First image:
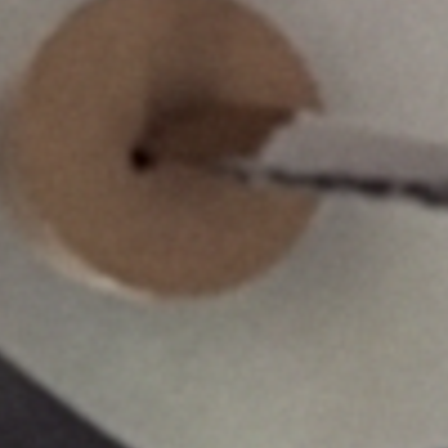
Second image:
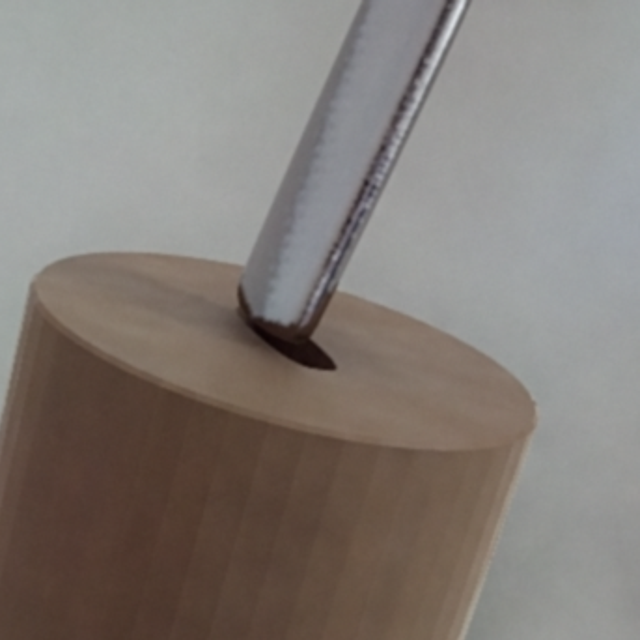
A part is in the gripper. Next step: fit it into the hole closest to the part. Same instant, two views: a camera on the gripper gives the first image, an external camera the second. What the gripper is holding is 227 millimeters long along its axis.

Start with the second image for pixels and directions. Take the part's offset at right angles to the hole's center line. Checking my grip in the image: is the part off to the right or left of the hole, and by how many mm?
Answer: Left, 2.5 mm
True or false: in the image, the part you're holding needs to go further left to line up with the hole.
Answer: False
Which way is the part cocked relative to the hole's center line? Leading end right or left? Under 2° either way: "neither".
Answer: Left
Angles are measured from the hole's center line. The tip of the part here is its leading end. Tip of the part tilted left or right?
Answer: Left
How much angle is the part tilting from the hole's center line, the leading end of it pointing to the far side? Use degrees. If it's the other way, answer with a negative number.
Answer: -5
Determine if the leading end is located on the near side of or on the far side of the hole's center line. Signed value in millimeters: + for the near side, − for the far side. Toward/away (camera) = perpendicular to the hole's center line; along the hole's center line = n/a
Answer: 1.8
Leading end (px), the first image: (171, 125)
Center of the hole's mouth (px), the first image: (178, 138)
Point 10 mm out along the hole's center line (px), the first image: (192, 134)
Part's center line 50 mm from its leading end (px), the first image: (277, 146)
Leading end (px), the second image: (267, 324)
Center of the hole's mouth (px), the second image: (284, 337)
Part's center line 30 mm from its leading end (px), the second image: (370, 96)
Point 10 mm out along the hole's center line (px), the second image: (305, 261)
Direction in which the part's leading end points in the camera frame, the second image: [-0.38, 0.88, 0.29]
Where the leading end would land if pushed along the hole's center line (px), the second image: (263, 335)
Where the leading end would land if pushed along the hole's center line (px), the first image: (169, 126)
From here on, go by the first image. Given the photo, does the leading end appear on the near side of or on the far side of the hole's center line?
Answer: Near side
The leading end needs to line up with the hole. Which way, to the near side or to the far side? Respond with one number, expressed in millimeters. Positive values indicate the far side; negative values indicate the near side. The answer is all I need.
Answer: 1.1
